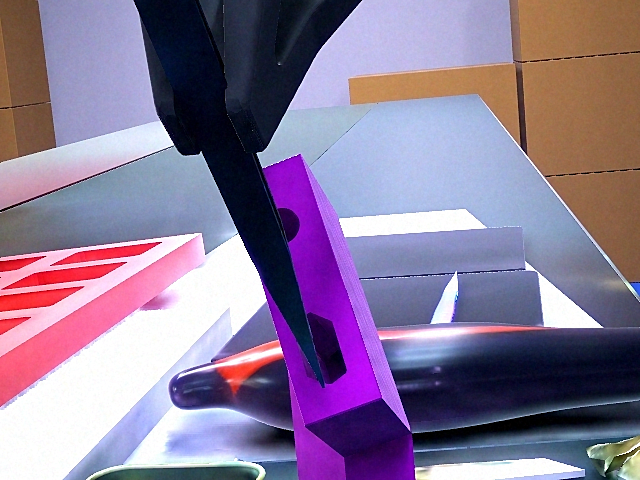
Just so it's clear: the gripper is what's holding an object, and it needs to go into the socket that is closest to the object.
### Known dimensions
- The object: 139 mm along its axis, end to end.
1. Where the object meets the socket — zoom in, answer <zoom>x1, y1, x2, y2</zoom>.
<zoom>160, 220, 420, 480</zoom>
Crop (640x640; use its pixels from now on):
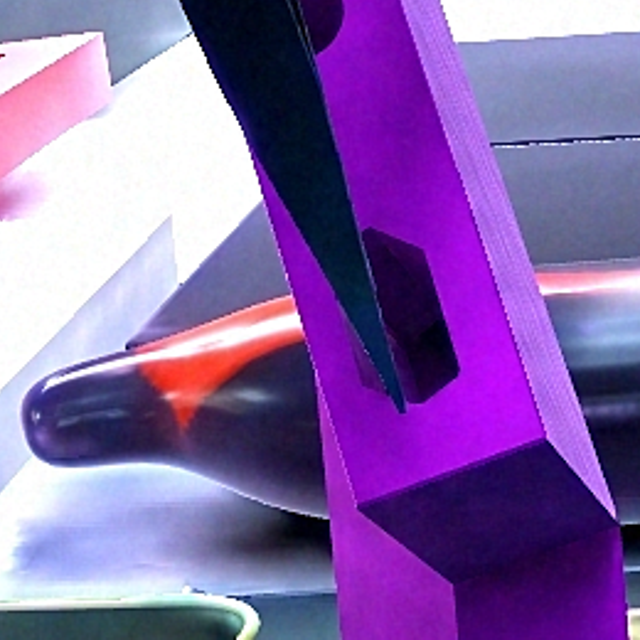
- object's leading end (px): (387, 350)
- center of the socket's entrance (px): (392, 315)
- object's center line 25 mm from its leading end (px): (328, 207)
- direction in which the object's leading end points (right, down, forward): [0.20, 0.57, 0.80]
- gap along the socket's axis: 10.1 mm
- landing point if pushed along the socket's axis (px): (411, 375)
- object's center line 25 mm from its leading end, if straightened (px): (319, 279)
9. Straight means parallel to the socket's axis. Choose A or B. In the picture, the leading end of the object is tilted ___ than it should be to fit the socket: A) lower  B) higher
A
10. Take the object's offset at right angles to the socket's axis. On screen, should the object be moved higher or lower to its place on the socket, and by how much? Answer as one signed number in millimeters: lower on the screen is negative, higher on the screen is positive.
+6.0 mm
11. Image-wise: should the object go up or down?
Up
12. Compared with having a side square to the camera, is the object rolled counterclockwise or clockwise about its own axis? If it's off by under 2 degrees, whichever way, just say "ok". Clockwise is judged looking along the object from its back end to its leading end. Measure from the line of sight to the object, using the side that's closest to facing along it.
clockwise
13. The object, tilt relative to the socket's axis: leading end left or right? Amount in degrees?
1 degree left
